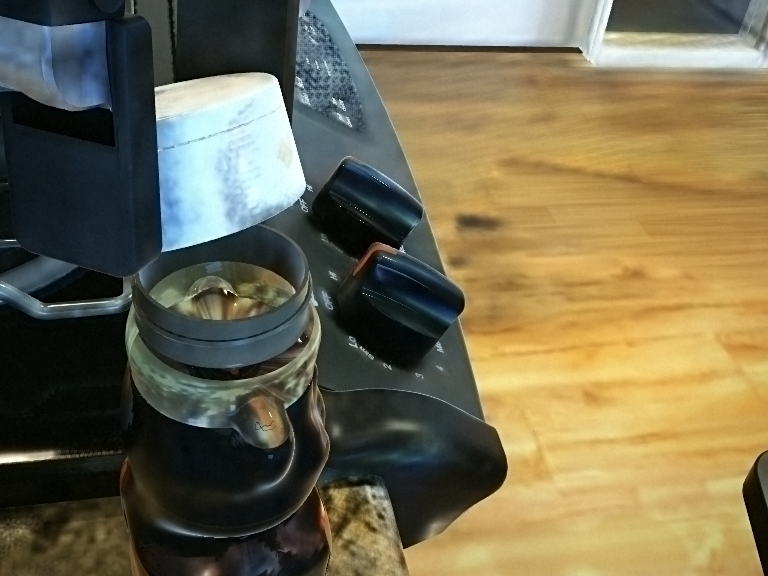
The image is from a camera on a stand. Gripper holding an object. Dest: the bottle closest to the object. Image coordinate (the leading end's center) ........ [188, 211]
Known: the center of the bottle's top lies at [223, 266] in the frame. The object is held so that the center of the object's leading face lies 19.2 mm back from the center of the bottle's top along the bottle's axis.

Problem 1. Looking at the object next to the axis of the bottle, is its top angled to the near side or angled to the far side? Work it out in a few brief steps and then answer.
If it were straight, the object would be seen about 56° from end-on
It's seen about 76° from end-on
Its top leans 76 - 56 = 20° to the far side, so its leading end points to the near side
Final answer: Far side
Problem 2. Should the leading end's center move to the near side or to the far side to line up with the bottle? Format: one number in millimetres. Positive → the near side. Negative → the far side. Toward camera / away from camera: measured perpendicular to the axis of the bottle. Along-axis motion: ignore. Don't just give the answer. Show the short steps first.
Leading end at [188, 211], bottle at [223, 266]
Gap along the axis ≈ 19.2 mm
Pushed straight on, it lands at [192, 299]
Its miss has a component of 31.7 px to the near side
Scale that way ≈ 3.3 px/mm
Offset = 31.7 / 3.3 = 9.6 mm
Final answer: -9.6
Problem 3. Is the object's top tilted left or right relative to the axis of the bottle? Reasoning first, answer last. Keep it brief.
Leading end at [188, 211]
10 mm back along its center line: [171, 154]
If it were straight, that would be at [186, 160]
The difference has a component of 14.5 px left
At about 6.27 px/mm, that's 14.5 / 6.27 = 2.3 mm
Its top leans asin(2.3 / 10) = 13° that way, so its leading end points right
Final answer: Left
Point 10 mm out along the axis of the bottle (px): [222, 223]
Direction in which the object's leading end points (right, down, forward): [0.19, 0.91, 0.37]
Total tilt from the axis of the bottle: 23°
